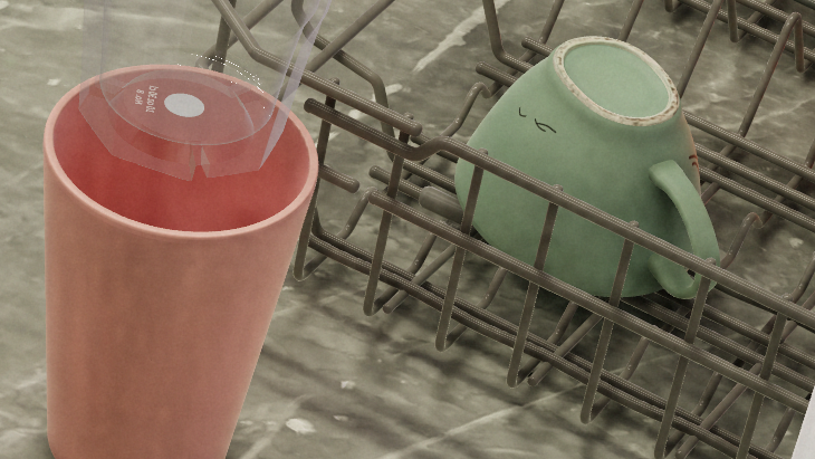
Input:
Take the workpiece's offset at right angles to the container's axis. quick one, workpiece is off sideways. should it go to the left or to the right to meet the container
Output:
to the right
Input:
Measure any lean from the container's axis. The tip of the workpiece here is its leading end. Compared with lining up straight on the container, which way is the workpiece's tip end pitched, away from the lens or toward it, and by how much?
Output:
Toward the lens, 4°
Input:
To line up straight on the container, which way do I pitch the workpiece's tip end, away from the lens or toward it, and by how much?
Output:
Away from the lens, 4°
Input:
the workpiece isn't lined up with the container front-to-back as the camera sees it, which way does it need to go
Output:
forward, toward the camera
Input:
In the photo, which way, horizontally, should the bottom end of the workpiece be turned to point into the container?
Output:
Right
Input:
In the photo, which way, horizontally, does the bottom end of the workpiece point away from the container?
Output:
Left
